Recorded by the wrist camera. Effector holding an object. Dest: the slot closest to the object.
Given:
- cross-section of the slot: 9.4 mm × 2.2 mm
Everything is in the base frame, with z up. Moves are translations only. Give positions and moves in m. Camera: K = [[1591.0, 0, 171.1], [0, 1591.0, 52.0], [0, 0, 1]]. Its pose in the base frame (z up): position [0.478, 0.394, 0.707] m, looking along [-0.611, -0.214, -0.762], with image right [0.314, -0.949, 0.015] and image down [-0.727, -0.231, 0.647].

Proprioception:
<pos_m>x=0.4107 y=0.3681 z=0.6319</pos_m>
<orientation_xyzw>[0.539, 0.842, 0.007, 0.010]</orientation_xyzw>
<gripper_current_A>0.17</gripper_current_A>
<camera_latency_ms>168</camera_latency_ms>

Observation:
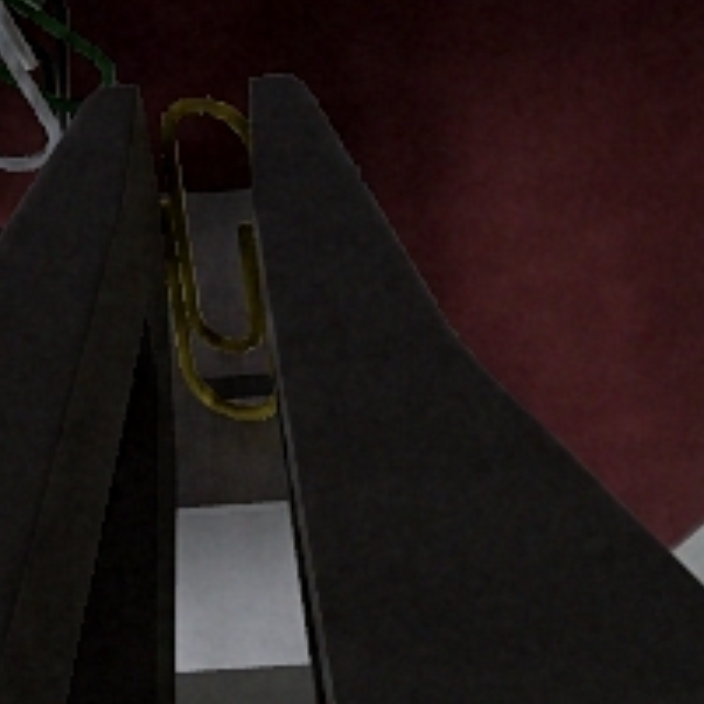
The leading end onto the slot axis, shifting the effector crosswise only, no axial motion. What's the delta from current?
x=0.0007 y=-0.0016 z=-0.0033
